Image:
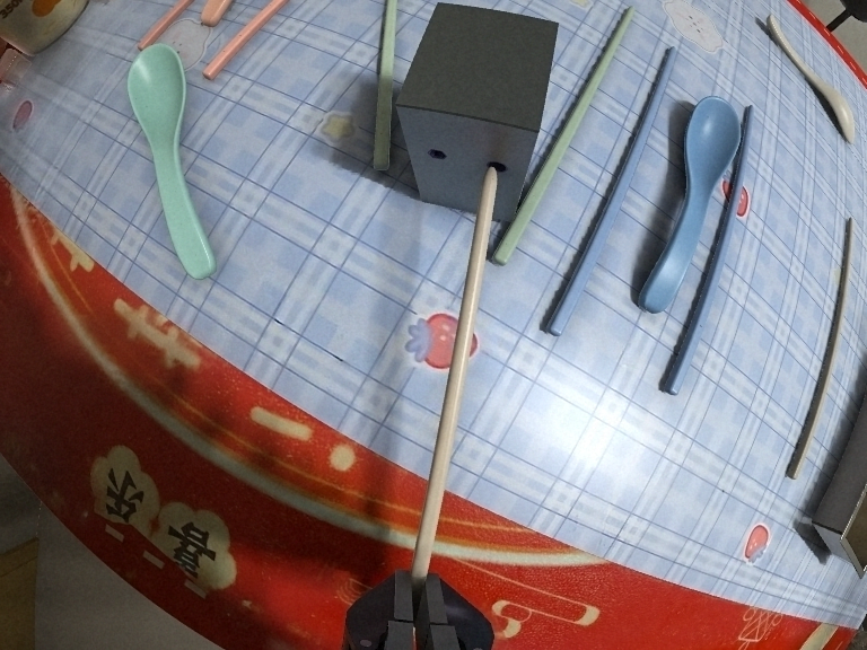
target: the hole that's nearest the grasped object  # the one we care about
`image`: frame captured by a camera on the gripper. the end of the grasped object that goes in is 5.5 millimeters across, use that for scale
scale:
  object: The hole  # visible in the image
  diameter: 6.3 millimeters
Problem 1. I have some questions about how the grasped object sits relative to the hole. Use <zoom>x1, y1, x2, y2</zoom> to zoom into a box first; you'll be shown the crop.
<zoom>440, 140, 560, 260</zoom>
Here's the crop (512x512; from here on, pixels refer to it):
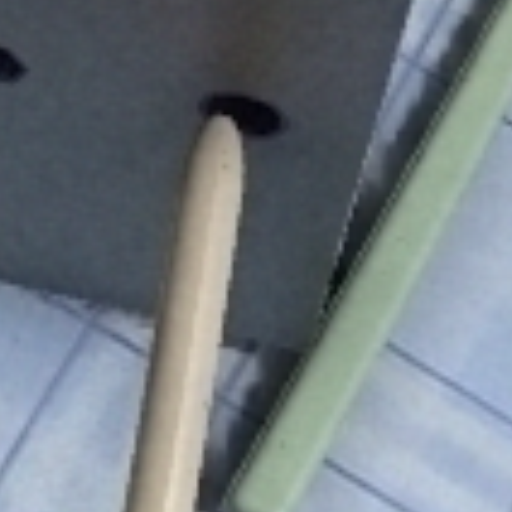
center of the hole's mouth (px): [243, 115]
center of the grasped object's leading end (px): [221, 115]
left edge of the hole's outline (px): [205, 106]
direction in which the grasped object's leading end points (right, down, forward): [0.17, -0.98, -0.04]
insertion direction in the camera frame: [0.26, -0.96, 0.08]
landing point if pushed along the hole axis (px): [222, 112]
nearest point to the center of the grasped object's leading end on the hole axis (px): [242, 118]
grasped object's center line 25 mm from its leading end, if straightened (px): [153, 387]
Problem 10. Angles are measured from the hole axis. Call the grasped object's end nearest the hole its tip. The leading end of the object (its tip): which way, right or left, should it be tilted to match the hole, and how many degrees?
Right, 5°
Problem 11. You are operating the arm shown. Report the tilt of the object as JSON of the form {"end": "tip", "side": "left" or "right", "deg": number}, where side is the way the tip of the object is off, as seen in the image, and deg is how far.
{"end": "tip", "side": "left", "deg": 5}
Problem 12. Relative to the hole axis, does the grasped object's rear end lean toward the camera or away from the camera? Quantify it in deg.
away, 7 deg
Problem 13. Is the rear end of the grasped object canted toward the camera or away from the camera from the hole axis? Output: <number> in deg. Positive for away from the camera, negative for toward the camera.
+7
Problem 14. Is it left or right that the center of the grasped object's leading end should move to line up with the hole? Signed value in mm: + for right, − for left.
+2
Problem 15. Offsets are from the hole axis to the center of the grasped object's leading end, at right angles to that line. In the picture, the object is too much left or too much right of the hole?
Too much left
